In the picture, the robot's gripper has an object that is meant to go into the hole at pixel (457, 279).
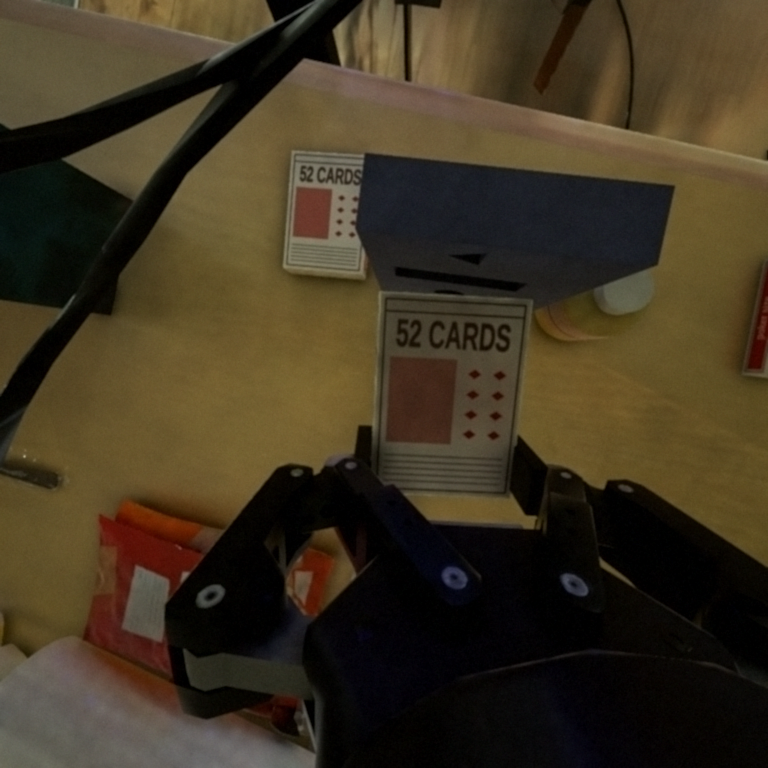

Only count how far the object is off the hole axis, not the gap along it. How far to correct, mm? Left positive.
-1.2 mm

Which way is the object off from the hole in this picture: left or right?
left

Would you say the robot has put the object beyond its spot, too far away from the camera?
No

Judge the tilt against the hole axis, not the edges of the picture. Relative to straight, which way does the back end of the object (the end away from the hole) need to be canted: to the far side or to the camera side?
Camera side

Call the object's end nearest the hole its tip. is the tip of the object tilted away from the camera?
no

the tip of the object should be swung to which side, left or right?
right
